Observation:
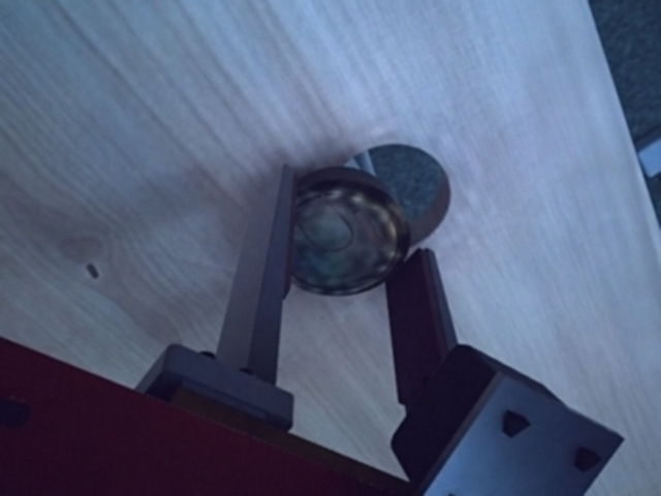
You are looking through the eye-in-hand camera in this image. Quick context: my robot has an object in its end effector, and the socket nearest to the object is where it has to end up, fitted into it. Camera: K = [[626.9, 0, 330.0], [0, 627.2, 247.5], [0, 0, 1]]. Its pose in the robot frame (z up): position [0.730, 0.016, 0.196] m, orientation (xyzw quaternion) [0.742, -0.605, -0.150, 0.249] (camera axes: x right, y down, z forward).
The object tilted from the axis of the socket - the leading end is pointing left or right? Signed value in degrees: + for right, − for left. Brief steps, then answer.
Leading end at (338, 217)
10 mm back along its center line: (338, 234)
If it were straight, that would be at (341, 232)
The difference has a component of 2.5 px left
At about 2.94 px/mm, that's 2.5 / 2.94 = 0.9 mm
Its tail end leans asin(0.9 / 10) = 5° that way, so its leading end points right
Answer: 5

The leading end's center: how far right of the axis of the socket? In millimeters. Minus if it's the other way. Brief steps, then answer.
Leading end at (338, 217), socket at (389, 201)
Gap along the axis ≈ 6.6 mm
Pushed straight in, it lands at (336, 208)
Its miss has a component of 52.7 px left
Scale that way ≈ 2.77 px/mm
Offset = 52.7 / 2.77 = 19.0 mm
Answer: -19.0

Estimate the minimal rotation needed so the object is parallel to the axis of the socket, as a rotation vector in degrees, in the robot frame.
[3, 5, 0]

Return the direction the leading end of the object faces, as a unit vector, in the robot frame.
[0.09, -0.05, -0.99]

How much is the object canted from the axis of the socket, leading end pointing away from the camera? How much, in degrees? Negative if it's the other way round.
-3

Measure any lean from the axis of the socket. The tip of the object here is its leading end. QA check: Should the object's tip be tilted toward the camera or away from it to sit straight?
The tip should be tilted 3° away from the camera.

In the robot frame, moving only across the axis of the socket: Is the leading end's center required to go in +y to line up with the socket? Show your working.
Move right ≈ 19.0 mm, along [0.45, -0.89, 0.00]
Move away from the camera ≈ 2.6 mm, along [-0.89, -0.45, 0.00]
y: 19.0 × -0.89 + 2.6 × -0.45 = -18.1 mm
Answer: no
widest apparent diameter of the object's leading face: 120 px
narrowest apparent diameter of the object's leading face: 98 px
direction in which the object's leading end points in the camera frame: [-0.01, -0.62, 0.79]
